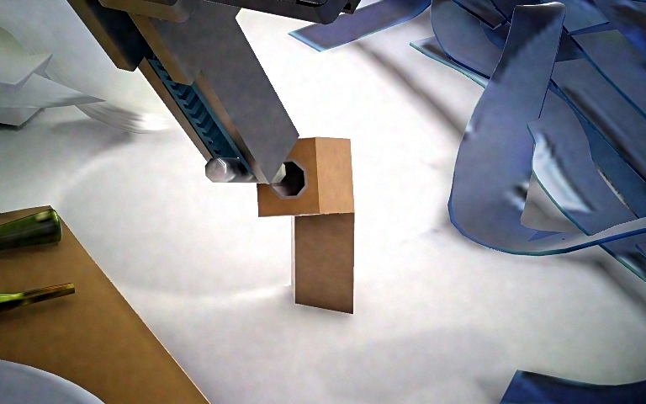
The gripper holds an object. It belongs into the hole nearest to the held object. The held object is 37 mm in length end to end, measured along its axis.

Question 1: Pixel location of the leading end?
(276, 171)
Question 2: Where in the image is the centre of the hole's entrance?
(287, 178)
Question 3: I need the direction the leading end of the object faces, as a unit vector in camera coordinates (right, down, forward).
[0.40, -0.01, 0.91]
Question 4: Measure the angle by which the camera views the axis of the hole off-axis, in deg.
24.0°
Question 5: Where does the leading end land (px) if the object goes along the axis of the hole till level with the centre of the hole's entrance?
(280, 171)
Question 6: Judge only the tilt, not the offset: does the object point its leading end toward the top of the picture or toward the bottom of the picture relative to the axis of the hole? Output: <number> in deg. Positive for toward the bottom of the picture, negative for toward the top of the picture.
0.0
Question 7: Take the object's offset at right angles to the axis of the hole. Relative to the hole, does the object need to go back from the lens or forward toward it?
Forward toward the lens, 2.4 mm.
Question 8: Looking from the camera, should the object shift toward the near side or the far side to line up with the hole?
Near side
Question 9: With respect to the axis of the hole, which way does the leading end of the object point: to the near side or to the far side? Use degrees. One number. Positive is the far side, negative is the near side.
-1.0
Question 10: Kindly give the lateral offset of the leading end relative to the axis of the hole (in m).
0.0032 m
